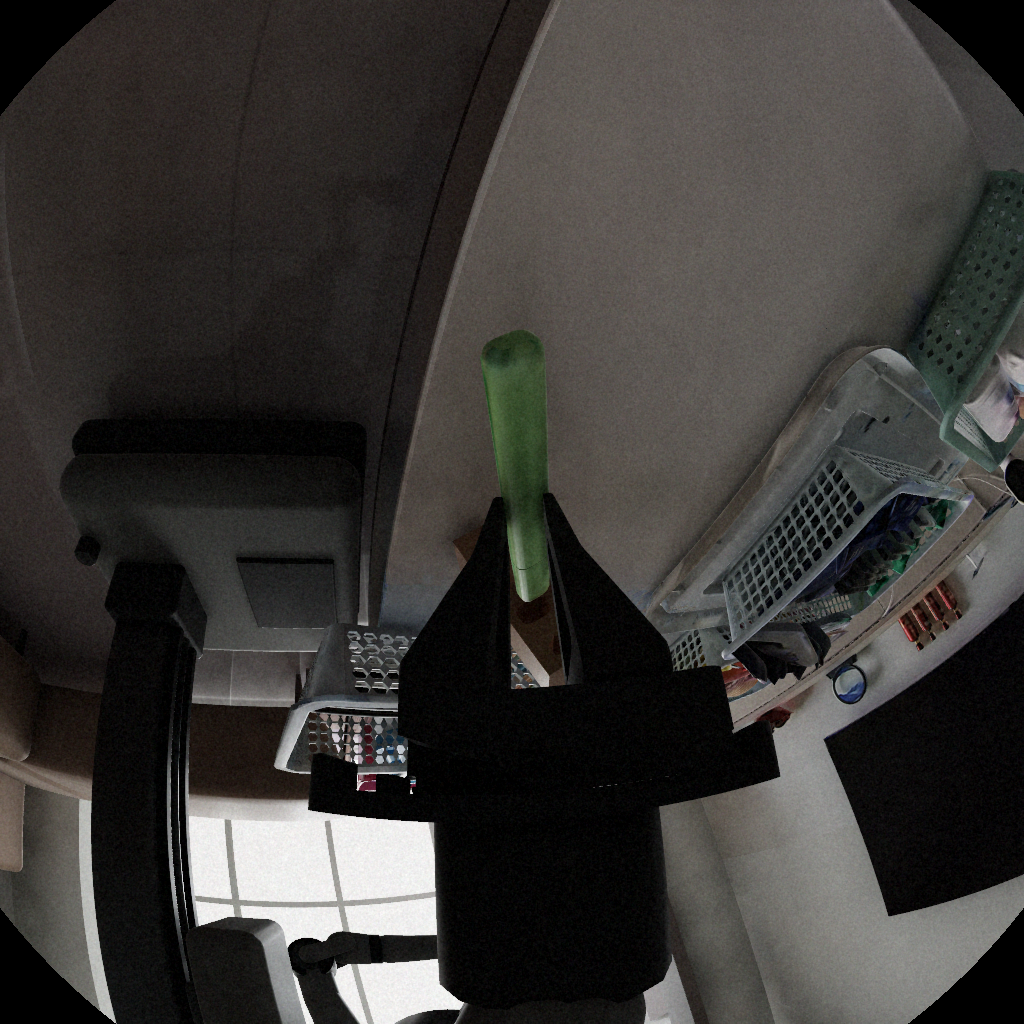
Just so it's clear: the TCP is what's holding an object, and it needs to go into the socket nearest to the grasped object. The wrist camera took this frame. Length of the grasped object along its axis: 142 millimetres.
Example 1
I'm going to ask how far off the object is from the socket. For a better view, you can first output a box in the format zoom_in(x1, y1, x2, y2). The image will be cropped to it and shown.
zoom_in(460, 500, 610, 650)
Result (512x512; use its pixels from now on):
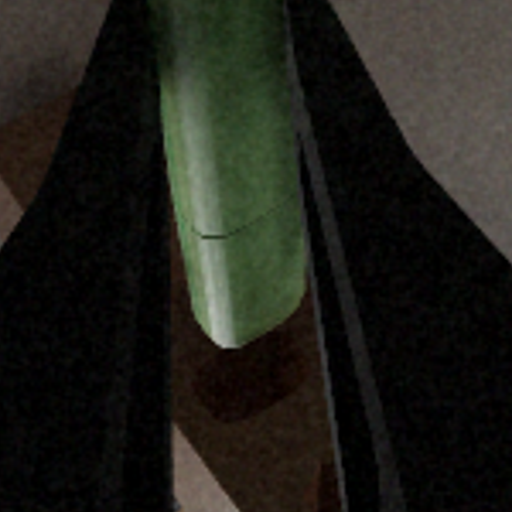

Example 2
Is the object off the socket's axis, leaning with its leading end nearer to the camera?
No

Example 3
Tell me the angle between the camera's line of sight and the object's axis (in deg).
25

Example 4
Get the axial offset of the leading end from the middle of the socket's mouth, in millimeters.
19.7

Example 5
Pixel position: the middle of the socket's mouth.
[251, 375]

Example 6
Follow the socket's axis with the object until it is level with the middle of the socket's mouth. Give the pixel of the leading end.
[252, 375]

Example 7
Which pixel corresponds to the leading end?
[249, 312]

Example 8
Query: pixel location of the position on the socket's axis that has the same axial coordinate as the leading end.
[248, 312]

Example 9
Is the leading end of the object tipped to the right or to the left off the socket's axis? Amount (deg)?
1 degree right

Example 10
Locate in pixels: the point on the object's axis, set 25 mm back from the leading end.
[243, 232]

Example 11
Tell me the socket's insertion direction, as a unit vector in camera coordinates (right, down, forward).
[0.06, 0.65, 0.76]
